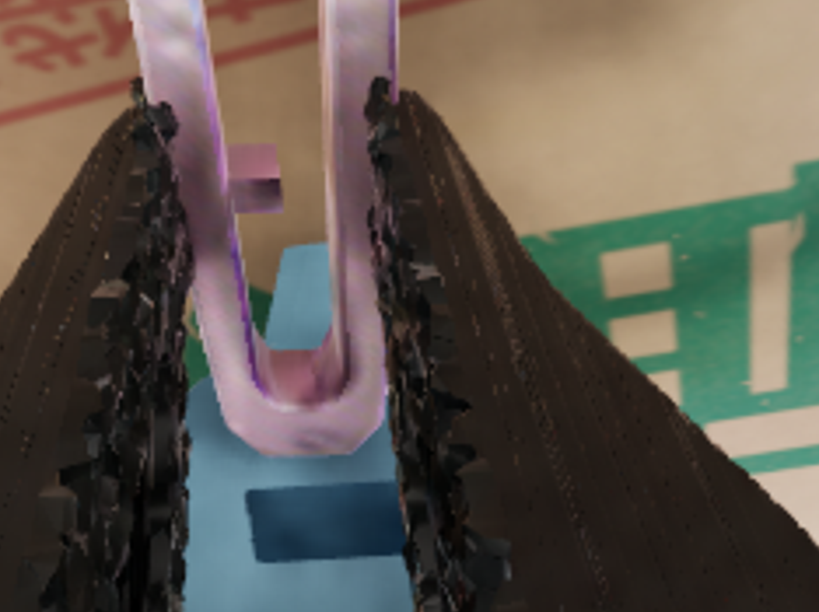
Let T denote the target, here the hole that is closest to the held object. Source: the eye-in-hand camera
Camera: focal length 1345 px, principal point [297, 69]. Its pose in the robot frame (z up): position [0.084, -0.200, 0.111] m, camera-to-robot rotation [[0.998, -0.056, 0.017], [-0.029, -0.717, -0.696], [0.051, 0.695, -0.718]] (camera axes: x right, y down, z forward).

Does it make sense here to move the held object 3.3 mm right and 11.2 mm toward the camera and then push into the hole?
Not yet. Roll the held object 2.4° counterclockwise, as seen from its tail end. Then make that move, and push it straight in.
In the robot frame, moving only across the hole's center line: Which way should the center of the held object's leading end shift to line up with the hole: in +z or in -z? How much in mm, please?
+z, 11.2 mm
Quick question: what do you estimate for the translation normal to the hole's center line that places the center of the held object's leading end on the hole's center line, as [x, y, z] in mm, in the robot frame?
[3.2, 0.0, 11.2]
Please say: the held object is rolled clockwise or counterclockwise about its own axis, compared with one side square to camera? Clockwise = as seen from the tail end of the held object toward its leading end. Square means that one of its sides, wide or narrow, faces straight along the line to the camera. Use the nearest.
clockwise
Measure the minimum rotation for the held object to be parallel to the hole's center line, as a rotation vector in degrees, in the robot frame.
[1, 0, -1]
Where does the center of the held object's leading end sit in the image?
[304, 428]
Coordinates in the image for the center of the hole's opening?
[340, 520]
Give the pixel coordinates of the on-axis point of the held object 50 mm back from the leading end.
[274, 116]
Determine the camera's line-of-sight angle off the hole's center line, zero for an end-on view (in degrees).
27.3°
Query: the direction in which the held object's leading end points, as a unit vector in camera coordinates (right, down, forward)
[0.06, 0.73, 0.68]
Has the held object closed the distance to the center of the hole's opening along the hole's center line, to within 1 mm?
yes
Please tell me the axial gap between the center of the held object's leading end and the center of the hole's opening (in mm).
0.4 mm
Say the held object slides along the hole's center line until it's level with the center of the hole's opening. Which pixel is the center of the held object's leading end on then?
[304, 429]
